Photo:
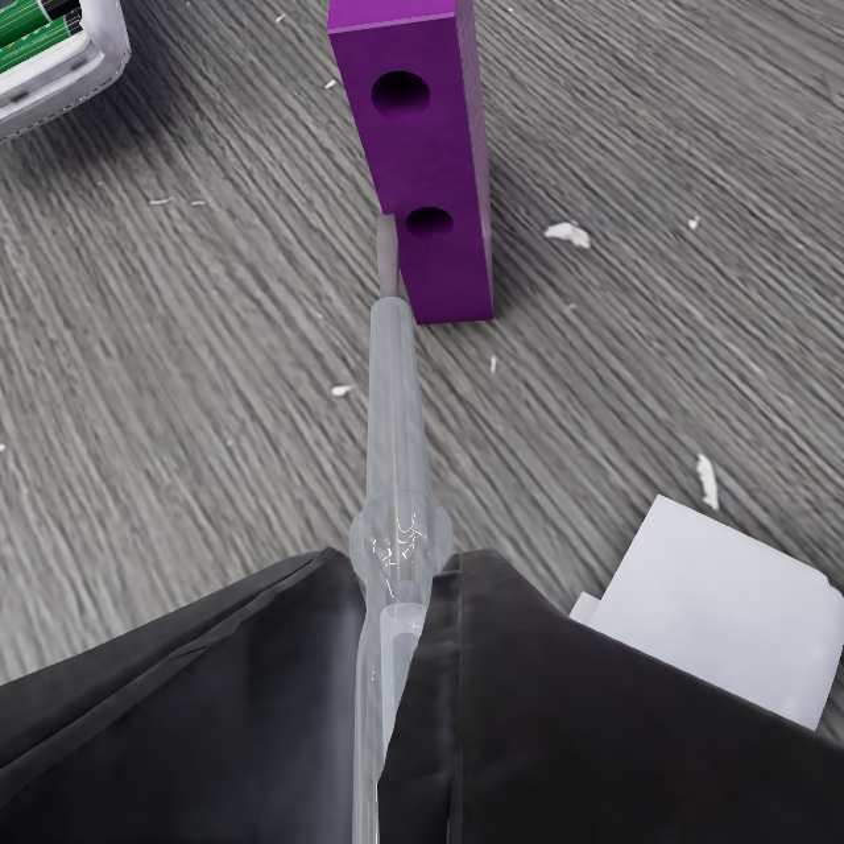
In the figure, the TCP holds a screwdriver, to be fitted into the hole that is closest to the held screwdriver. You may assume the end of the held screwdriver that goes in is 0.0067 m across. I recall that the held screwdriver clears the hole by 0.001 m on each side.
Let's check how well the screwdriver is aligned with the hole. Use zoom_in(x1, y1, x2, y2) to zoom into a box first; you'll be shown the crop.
zoom_in(230, 120, 510, 400)
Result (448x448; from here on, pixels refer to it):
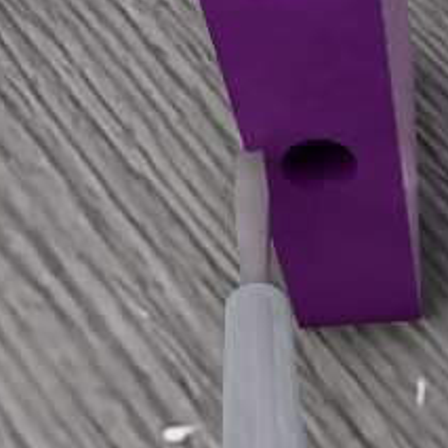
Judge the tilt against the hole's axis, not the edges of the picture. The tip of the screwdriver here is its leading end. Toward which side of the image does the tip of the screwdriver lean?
Left
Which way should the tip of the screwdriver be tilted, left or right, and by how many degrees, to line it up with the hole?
Right, 4 degrees
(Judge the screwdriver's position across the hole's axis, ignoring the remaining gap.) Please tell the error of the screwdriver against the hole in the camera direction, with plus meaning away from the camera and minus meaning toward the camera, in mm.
-2.5 mm
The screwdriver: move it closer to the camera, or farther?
Farther
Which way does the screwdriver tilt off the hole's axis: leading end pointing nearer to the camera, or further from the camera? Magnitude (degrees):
12 deg further
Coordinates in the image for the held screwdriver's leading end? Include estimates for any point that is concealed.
[250, 154]
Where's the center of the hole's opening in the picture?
[318, 165]
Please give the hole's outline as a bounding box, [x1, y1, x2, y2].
[280, 139, 356, 190]
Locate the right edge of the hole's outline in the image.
[357, 167]
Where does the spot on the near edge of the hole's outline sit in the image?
[320, 139]
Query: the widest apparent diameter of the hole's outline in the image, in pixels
76
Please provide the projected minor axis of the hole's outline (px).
52
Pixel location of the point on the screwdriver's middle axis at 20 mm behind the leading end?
[256, 281]
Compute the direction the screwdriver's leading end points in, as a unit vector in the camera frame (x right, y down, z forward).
[-0.06, -0.80, 0.60]
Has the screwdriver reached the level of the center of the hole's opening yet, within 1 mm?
yes
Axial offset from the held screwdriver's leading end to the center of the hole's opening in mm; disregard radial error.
0.9 mm
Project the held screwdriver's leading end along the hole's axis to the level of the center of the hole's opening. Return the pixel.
[250, 148]
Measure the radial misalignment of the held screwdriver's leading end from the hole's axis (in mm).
8.0
